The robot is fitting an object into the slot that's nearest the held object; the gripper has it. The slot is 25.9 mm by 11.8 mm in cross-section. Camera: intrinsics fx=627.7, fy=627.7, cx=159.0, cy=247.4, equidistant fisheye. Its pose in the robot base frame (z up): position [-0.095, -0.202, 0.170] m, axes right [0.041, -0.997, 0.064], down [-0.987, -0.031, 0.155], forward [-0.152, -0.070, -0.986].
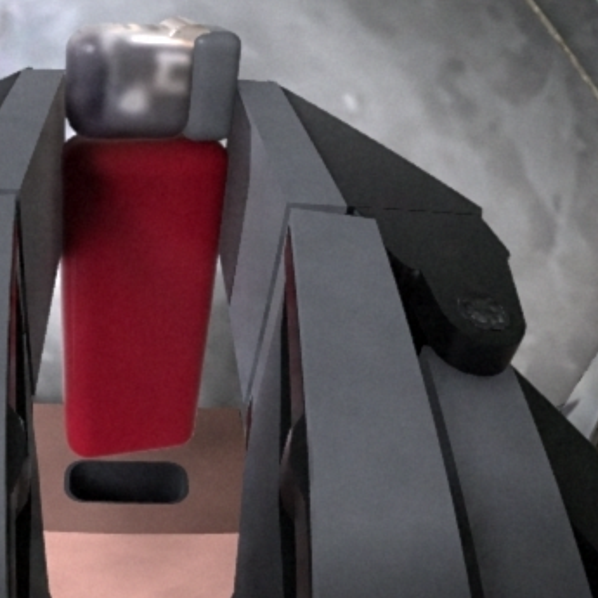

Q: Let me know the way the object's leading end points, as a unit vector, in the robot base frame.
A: [-0.94, 0.01, -0.34]
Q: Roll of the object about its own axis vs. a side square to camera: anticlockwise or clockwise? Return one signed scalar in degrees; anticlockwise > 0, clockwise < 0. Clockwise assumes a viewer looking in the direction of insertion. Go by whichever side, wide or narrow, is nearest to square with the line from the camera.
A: 15
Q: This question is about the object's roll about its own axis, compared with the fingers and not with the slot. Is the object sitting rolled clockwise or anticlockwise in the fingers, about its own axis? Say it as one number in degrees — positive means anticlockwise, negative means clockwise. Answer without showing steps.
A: 13
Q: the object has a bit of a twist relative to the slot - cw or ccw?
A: ccw
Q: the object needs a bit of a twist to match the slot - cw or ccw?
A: cw
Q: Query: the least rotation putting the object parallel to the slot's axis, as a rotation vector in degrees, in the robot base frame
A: [0, -1, 1]
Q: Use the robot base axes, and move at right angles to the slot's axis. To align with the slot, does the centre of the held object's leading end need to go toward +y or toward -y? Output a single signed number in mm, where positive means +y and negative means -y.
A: 0
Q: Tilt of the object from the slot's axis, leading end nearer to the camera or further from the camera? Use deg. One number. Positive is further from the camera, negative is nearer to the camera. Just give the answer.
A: -1
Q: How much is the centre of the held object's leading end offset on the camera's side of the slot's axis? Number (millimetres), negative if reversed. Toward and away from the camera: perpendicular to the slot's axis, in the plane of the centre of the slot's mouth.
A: 6
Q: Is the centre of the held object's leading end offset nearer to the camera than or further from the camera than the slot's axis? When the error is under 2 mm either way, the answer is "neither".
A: nearer
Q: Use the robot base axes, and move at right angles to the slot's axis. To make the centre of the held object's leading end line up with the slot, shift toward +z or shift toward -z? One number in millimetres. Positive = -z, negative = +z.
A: 6
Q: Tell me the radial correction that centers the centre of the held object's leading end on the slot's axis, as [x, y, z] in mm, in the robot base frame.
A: [2.2, -0.1, -5.9]
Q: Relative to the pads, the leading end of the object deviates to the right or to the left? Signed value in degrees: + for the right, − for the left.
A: 0
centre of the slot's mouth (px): (126, 481)
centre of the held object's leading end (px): (128, 441)
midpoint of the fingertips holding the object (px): (145, 160)
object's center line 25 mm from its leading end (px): (134, 341)
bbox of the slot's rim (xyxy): [69, 461, 183, 502]
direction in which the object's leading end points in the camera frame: [-0.07, 0.87, 0.48]
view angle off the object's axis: 43°
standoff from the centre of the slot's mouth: 21 mm
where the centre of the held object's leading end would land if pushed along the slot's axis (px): (126, 503)
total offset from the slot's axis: 6 mm
